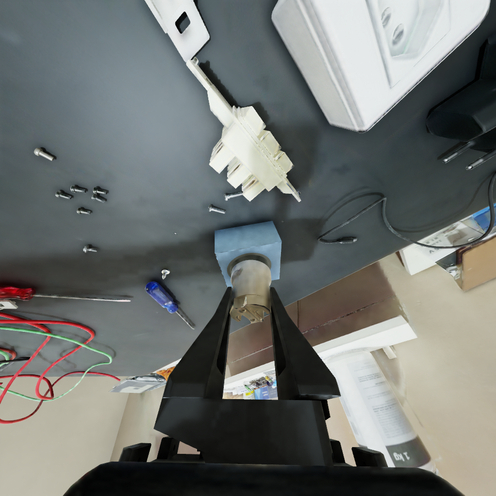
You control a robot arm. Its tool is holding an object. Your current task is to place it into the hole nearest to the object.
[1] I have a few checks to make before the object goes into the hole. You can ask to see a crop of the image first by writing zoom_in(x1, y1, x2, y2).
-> zoom_in(190, 230, 300, 340)
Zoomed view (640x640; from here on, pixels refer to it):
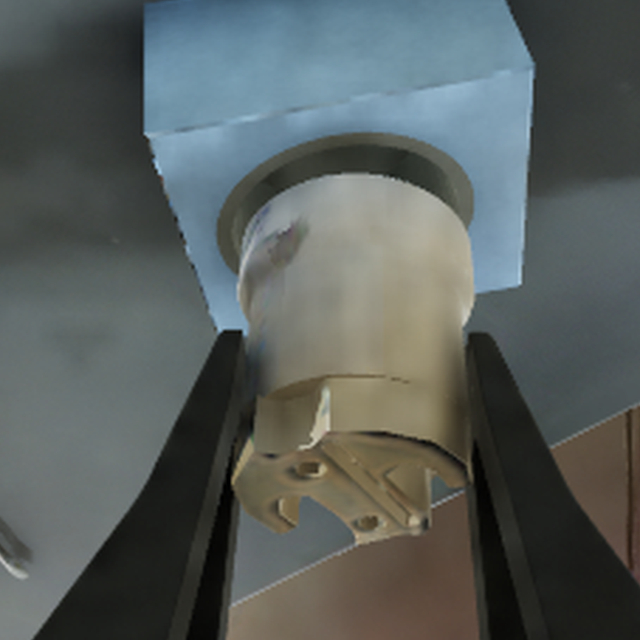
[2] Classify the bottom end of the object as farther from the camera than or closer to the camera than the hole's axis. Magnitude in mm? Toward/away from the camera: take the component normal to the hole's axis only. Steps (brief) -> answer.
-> Leading end at (356, 252), hole at (347, 225)
Gap along the axis ≈ 6.6 mm
Pushed straight in, it lands at (350, 224)
Its miss has a component of 0.9 px closer to the camera
Scale that way ≈ 3.39 px/mm
Offset = 0.9 / 3.39 = 0.3 mm
=> Closer, 0.3 mm
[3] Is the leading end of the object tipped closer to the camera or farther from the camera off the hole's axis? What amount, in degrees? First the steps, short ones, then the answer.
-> If it were straight, the object would be seen about 54° from end-on
It's seen about 50° from end-on
Its rear end leans 54 - 50 = 4° closer to the camera, so its leading end points farther from the camera
=> Farther, 4°
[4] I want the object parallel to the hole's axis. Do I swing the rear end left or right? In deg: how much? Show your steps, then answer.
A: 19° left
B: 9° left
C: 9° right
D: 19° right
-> Leading end at (356, 252)
30 mm back along its center line: (355, 402)
If it were straight, that would be at (386, 407)
The difference has a component of 29.7 px left
At about 6.47 px/mm, that's 29.7 / 6.47 = 4.6 mm
Its rear end leans asin(4.6 / 30) = 9° that way, so its leading end points right
=> C
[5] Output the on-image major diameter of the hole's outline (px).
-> 229 px
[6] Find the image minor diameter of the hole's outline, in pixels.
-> 145 px
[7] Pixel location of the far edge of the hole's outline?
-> (360, 290)
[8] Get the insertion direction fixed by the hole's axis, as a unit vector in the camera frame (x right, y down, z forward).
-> [-0.15, -0.69, 0.71]
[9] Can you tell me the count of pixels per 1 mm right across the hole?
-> 5.5
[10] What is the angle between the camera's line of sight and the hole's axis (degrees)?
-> 52°
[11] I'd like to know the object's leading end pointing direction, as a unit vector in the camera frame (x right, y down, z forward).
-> [0.02, -0.65, 0.76]
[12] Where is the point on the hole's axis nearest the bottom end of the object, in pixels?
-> (352, 254)
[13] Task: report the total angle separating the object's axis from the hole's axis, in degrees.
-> 10°
